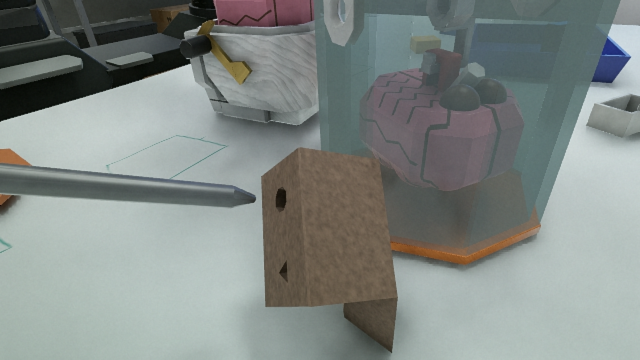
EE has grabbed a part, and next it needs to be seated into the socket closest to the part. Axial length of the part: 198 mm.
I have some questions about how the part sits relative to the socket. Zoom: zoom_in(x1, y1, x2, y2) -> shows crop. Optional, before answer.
zoom_in(130, 120, 340, 330)
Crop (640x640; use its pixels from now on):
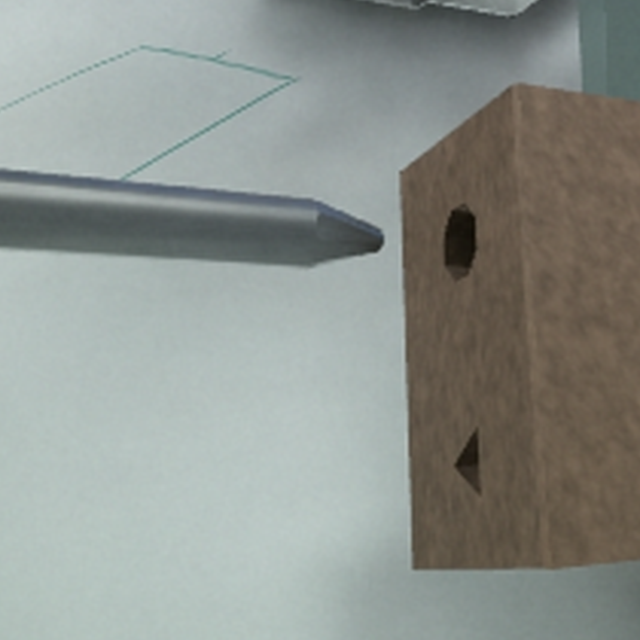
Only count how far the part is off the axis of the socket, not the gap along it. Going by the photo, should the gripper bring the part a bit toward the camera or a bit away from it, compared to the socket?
A bit toward the camera, 3.2 mm.
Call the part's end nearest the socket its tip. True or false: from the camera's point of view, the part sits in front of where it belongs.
False
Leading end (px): [381, 240]
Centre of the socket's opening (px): [459, 242]
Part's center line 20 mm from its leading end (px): [154, 222]
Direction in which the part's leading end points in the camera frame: [0.86, 0.10, 0.50]
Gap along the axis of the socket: 6.4 mm
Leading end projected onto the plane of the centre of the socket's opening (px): [445, 244]
